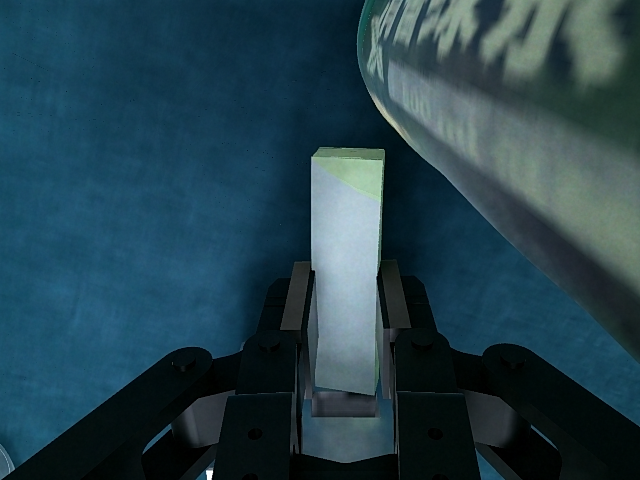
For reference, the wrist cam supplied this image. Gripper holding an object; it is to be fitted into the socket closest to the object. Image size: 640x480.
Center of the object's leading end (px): (347, 382)
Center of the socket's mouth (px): (344, 404)
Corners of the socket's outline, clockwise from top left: (310, 391), (376, 391), (380, 417), (309, 417)
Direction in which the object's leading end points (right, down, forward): [0.01, 0.93, 0.36]
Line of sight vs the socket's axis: 50 degrees
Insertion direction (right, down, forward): [0.01, 0.93, 0.37]
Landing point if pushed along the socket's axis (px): (347, 393)
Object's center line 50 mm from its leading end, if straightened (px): (349, 239)
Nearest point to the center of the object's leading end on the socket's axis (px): (344, 392)
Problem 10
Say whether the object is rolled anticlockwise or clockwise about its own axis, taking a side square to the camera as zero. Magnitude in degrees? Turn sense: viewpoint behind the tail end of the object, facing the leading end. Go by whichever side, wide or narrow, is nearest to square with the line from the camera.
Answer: Clockwise, 13 degrees
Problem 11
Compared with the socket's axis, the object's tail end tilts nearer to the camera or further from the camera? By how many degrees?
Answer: 0 degrees
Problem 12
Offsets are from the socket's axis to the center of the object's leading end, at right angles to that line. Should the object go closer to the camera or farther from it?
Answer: Closer
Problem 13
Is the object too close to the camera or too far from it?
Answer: Too far
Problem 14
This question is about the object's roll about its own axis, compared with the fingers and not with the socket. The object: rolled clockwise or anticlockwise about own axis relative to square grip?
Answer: Clockwise
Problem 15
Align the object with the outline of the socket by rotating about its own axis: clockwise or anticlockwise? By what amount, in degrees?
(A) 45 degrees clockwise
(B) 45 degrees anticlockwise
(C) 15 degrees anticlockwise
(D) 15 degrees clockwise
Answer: C
